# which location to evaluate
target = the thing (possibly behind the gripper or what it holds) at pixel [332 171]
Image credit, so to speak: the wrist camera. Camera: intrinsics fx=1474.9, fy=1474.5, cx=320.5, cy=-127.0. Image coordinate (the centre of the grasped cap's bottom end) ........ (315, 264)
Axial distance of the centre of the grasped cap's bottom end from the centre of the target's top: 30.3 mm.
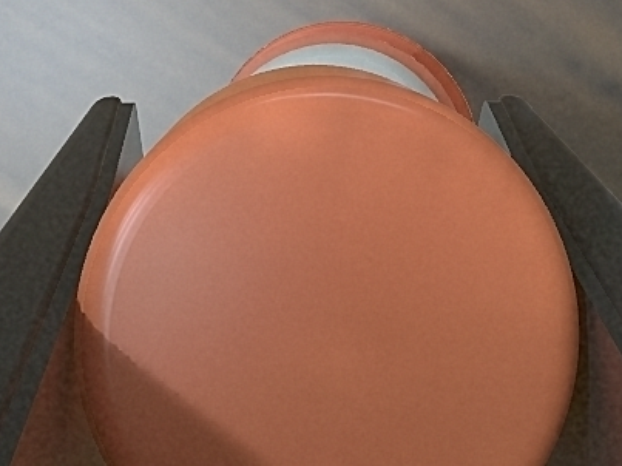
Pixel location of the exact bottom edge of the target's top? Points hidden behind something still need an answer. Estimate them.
(332, 302)
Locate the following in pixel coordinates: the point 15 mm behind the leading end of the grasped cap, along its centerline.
(322, 304)
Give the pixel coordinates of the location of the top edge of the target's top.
(332, 42)
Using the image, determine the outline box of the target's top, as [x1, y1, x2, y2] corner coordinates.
[207, 44, 459, 300]
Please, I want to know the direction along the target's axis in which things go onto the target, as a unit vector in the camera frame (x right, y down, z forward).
[0.07, 0.12, 0.99]
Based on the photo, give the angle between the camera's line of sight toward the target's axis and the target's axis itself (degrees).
6
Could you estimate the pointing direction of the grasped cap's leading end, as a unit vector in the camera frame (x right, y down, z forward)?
[-0.03, 0.11, 0.99]
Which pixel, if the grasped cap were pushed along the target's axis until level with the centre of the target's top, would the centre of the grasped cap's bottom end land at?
(340, 215)
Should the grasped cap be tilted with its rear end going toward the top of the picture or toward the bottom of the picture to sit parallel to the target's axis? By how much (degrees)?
1° up
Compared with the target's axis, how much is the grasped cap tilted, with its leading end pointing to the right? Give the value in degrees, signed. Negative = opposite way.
-6
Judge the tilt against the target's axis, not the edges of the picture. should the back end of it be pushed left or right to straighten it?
left
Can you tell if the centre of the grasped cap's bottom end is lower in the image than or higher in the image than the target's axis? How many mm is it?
3.9 mm lower
